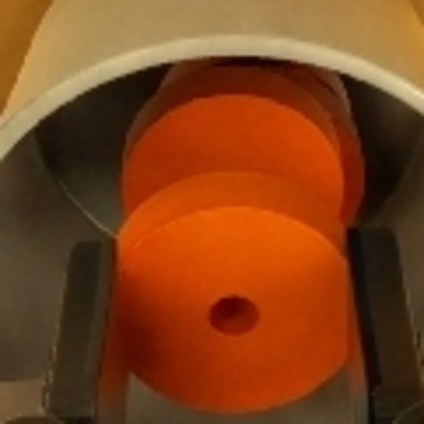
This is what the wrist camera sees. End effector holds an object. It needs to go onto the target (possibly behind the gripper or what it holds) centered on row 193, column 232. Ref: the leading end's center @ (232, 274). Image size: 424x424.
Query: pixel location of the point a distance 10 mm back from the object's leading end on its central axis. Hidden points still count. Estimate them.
(233, 316)
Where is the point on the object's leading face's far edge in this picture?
(234, 369)
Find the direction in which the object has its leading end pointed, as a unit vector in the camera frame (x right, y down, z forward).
[0.01, -0.56, 0.83]
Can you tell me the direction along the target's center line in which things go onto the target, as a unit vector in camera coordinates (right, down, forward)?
[0.01, -0.56, 0.83]
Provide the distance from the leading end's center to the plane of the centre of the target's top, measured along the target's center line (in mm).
24.9
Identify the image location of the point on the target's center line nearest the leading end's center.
(234, 284)
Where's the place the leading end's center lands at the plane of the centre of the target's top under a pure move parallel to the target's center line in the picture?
(230, 183)
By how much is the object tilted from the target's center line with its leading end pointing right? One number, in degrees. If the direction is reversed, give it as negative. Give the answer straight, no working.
0
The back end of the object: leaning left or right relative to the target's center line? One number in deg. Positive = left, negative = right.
0
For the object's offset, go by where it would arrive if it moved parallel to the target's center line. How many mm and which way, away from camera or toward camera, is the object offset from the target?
1.9 mm toward the camera.
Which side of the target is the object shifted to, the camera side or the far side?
The camera side, 1.9 mm.
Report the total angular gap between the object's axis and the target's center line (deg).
0
